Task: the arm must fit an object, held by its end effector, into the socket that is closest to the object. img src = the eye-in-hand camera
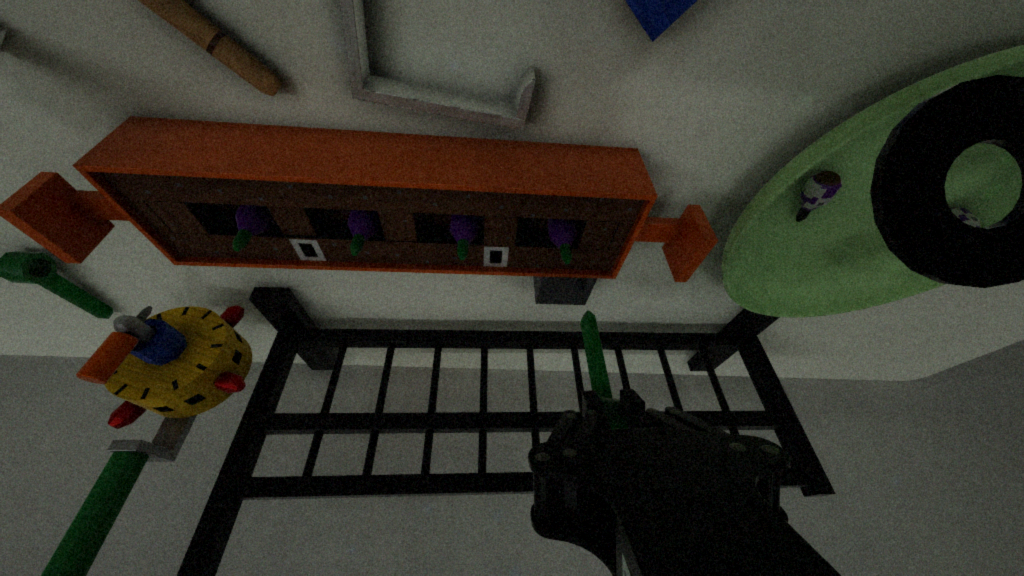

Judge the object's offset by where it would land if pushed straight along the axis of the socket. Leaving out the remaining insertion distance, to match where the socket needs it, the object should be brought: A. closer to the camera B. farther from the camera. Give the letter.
A

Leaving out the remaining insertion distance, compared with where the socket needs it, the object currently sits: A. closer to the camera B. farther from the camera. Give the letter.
B

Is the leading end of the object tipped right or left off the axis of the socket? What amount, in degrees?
left, 0.5 degrees

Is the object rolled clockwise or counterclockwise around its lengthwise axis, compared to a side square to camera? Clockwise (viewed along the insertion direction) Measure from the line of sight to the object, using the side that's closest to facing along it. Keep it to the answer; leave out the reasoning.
clockwise

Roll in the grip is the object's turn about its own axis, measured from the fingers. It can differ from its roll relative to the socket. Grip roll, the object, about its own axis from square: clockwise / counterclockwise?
clockwise

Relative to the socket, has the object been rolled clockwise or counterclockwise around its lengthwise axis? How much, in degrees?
Unclear from this view: probably between 25.0 degrees clockwise and 3.0 degrees counterclockwise. A closer look or another angle would help.

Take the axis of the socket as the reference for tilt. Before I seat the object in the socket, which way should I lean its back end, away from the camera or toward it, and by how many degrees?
Away from the camera, by 4.3 degrees.

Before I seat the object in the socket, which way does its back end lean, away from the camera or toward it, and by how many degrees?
Toward the camera, by 4.3 degrees.
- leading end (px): [586, 312]
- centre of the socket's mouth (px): [582, 283]
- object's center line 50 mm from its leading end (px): [600, 383]
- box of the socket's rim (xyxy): [572, 276, 592, 290]
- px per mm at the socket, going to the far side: 0.9
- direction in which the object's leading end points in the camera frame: [-0.02, -0.75, 0.66]
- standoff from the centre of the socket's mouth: 22.8 mm
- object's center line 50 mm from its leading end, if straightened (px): [599, 386]
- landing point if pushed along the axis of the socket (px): [581, 285]
